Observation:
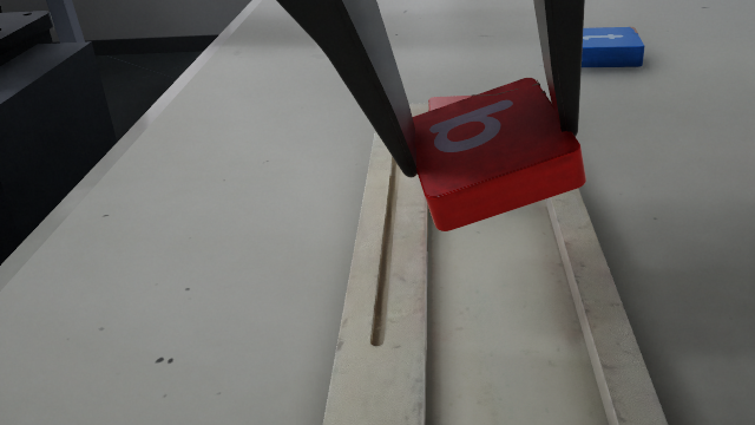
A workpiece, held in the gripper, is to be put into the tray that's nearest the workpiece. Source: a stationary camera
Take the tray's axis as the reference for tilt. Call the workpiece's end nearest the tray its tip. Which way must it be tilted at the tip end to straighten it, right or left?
left
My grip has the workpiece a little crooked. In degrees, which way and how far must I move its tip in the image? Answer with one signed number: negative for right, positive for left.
12°
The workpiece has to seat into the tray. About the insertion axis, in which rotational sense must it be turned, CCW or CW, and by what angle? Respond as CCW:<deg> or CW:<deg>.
CW:10
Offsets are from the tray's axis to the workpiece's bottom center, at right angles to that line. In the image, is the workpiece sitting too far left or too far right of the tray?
Left
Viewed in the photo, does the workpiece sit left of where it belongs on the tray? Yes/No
Yes
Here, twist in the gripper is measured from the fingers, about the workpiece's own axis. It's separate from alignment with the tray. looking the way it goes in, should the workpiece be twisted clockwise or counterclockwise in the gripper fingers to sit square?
clockwise
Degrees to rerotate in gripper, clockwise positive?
+9°
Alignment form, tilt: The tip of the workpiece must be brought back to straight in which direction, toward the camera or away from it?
The tip must be brought back 12° toward the camera.
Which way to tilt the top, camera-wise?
Away from the camera.
